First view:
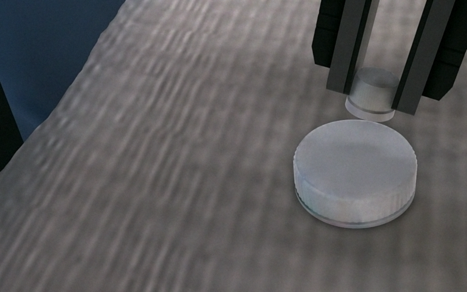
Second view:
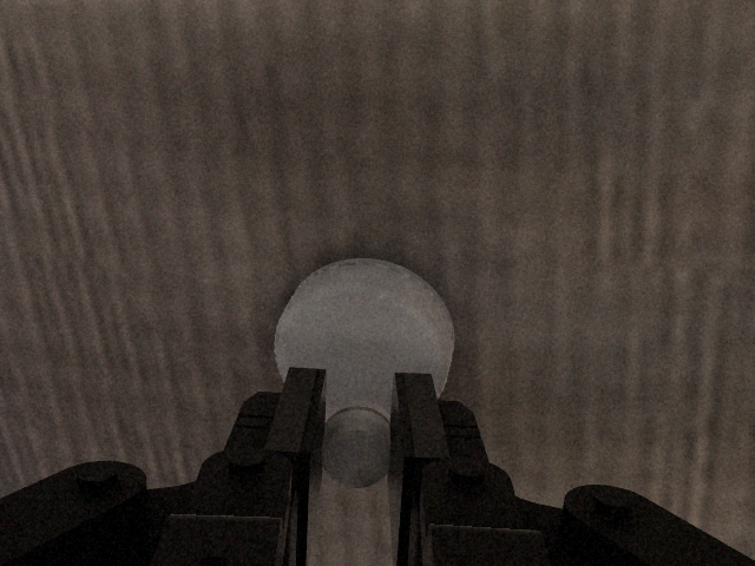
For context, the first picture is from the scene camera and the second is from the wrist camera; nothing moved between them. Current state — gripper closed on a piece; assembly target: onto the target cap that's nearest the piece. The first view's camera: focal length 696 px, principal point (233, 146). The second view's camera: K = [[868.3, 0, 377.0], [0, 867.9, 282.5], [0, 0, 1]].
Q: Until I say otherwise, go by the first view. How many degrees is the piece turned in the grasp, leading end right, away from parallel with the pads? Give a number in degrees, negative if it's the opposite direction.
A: 0.8
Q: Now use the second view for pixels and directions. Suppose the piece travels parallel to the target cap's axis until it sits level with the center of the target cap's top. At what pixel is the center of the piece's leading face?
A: (377, 373)
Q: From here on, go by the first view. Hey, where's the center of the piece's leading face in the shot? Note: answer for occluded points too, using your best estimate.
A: (369, 108)
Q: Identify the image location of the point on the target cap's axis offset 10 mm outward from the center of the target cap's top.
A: (355, 131)
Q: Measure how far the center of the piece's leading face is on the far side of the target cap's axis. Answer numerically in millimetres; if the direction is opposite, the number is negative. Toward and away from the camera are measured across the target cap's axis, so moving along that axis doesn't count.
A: -3
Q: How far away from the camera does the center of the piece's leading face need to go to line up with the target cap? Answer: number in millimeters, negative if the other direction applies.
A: 3
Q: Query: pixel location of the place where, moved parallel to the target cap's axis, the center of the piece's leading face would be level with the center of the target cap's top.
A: (367, 162)
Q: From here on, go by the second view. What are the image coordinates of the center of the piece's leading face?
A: (358, 433)
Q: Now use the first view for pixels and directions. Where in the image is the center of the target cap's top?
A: (354, 155)
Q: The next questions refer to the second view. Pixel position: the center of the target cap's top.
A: (357, 363)
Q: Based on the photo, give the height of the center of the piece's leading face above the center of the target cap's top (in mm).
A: 21 mm
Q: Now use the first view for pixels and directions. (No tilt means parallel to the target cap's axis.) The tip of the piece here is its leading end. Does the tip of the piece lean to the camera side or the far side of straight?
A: It leans to the camera side, by 8.3°.
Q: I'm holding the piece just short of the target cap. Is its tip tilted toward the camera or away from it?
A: Toward the camera.
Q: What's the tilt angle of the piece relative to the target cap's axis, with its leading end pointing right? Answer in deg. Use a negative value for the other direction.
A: -11.1
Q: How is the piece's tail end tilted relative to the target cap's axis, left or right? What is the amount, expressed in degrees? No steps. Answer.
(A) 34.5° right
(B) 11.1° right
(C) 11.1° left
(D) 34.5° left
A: B
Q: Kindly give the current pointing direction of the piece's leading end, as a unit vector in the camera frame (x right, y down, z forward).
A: [-0.12, 0.81, 0.57]
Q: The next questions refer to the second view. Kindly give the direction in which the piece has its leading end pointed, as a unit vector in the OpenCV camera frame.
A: [0.01, -0.30, 0.95]
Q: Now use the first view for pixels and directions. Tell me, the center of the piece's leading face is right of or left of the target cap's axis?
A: right
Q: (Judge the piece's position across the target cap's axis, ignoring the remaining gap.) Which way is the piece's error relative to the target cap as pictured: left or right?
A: Right
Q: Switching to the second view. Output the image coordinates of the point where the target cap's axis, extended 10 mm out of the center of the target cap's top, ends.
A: (348, 390)
